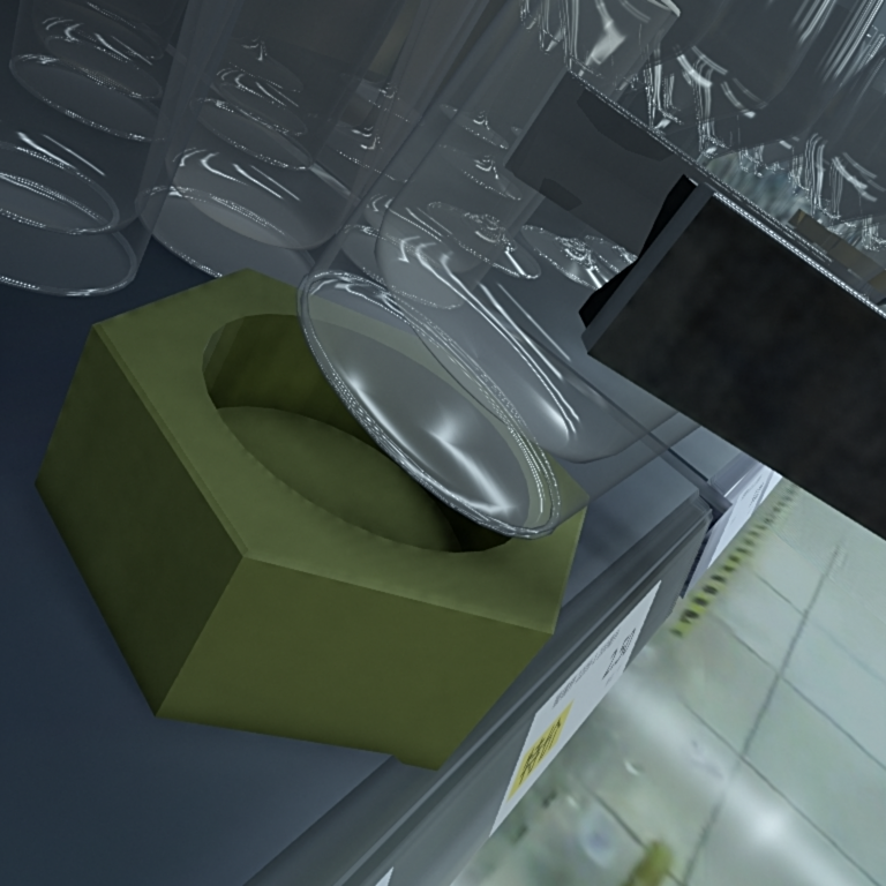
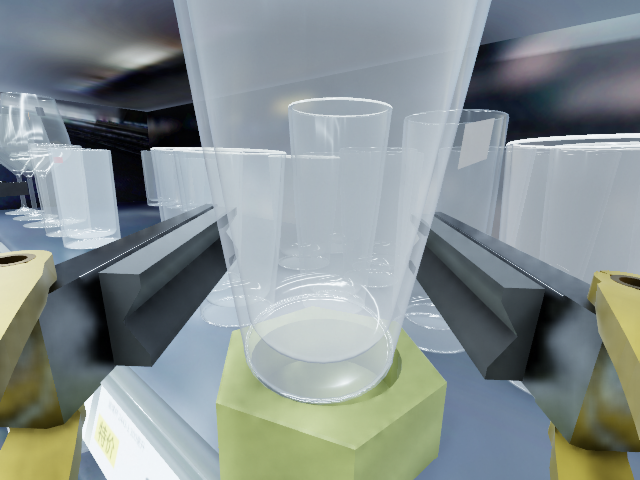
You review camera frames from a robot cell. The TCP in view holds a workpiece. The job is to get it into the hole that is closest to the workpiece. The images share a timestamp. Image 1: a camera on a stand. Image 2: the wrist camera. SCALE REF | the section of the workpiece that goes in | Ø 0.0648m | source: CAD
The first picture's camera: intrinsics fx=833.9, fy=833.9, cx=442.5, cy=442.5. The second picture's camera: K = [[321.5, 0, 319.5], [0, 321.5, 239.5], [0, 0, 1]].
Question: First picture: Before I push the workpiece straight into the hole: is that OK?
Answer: Not yet. Tilt the workpiece's upper end 13° left and 4° towards the camera, pivoting on its lower end. Shift the workpiece 7 mm left and 2 mm away from the camera. Then slide it straight in.
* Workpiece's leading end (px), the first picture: [430, 404]
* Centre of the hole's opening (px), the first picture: [377, 420]
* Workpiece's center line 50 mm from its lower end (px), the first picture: [645, 195]
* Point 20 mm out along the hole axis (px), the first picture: [428, 333]
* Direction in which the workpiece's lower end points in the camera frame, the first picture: [-0.68, 0.64, 0.36]
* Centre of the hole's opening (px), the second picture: [326, 352]
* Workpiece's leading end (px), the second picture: [319, 340]
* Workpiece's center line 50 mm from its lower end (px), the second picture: [322, 235]
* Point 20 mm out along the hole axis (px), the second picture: [327, 311]
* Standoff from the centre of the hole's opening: 9 mm
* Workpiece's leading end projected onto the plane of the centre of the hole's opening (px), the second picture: [318, 360]
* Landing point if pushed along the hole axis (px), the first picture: [406, 442]
